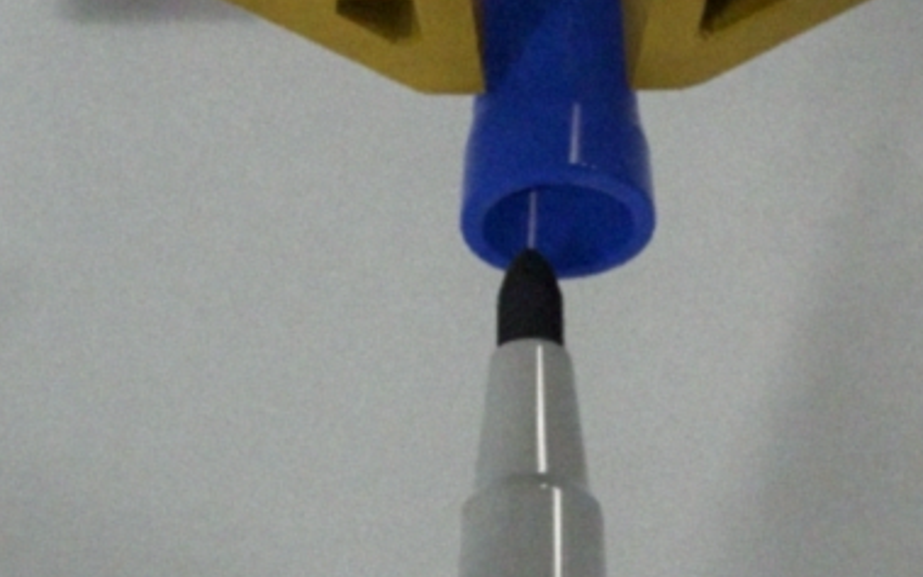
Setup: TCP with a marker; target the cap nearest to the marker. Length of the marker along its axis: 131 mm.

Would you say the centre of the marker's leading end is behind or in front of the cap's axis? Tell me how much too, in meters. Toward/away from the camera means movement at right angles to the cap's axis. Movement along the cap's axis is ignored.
0.000 m

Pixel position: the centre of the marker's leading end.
(529, 251)

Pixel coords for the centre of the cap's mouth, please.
(558, 229)

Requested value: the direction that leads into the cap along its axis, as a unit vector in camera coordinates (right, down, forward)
[-0.01, -0.87, 0.49]

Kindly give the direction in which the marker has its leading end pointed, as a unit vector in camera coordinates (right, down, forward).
[0.00, -0.87, 0.49]

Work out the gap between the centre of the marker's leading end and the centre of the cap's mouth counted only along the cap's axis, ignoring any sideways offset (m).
0.002 m

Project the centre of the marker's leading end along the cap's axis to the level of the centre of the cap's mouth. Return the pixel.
(529, 227)

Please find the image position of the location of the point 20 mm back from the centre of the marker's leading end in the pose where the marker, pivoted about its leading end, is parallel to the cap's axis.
(533, 513)
